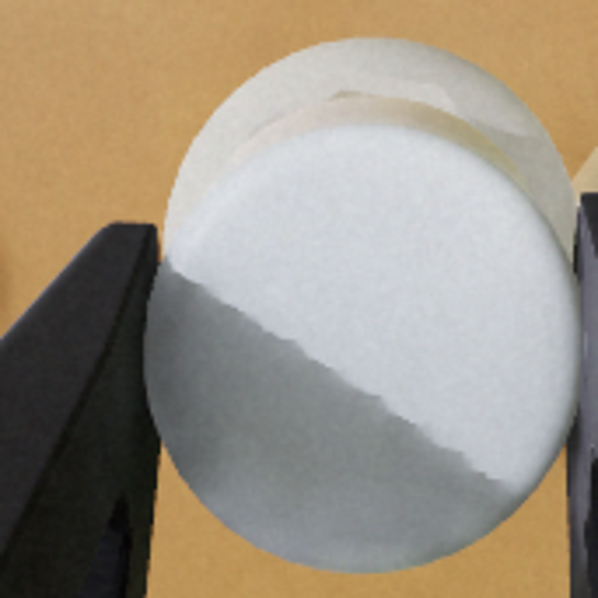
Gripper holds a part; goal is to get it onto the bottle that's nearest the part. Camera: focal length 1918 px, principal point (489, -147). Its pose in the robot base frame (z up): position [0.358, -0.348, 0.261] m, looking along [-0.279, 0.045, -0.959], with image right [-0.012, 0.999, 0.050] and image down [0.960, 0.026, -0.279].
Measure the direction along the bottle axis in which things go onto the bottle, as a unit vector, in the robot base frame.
[0.00, 0.00, -1.00]

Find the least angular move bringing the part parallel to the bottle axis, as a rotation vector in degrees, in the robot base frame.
[0, -13, 0]

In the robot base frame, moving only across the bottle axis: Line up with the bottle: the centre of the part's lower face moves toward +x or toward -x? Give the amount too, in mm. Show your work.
Move to the right ≈ -0.2 mm, along [-0.01, 1.00, 0.00]
Move toward the bottom of the picture ≈ -6.2 mm, along [1.00, 0.01, 0.00]
x: -0.2 × -0.01 + -6.2 × 1.0 = -6.2 mm
Answer: 6.2 mm -x

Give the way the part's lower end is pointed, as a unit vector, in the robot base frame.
[-0.22, -0.01, -0.98]

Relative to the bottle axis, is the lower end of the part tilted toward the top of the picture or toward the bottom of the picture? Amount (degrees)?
13° up

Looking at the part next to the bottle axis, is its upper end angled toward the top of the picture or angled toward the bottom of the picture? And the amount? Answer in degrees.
13° down

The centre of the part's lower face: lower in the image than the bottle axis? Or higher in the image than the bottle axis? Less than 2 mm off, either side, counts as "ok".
Lower

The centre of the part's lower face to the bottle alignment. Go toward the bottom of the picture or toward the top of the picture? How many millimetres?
6.2 mm up

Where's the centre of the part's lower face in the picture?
(369, 284)

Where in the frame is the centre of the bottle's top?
(369, 204)

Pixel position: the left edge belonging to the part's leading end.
(179, 284)

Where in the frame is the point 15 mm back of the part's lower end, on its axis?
(367, 325)

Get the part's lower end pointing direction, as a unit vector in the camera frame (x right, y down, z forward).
[-0.05, 0.06, 1.00]

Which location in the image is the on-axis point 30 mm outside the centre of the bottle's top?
(363, 150)

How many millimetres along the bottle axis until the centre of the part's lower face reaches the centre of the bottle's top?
Hard to tell from nearly end-on: probably 0 to 11 mm. A side view would settle it.

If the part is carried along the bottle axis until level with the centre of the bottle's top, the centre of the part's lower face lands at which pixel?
(370, 292)
